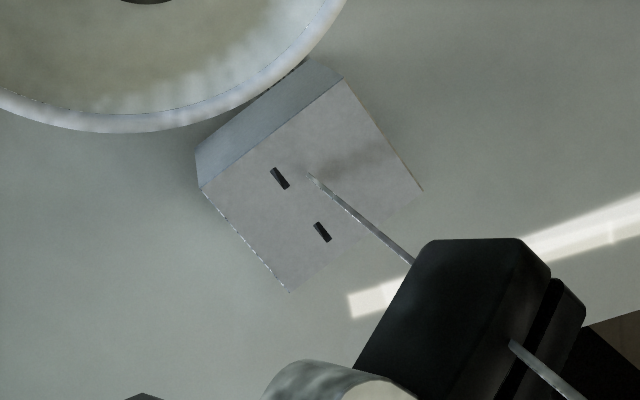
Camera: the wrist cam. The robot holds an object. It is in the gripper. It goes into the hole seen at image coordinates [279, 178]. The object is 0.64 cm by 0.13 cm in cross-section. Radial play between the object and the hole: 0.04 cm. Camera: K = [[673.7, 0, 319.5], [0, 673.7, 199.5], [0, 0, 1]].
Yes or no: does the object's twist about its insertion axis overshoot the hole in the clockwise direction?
No

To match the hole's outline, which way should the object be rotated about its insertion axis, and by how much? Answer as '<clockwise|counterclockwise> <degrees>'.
clockwise 10

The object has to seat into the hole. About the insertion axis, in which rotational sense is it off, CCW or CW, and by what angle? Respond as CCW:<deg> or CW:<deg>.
CCW:10

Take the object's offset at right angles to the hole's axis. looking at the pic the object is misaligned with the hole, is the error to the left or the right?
to the right

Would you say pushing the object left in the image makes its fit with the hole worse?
No

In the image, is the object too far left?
No

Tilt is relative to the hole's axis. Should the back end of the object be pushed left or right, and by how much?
Left, 4°

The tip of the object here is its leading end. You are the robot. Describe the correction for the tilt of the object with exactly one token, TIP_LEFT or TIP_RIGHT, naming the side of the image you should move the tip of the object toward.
TIP_RIGHT

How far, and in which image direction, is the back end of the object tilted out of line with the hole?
4° to the right

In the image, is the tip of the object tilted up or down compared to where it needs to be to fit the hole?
down
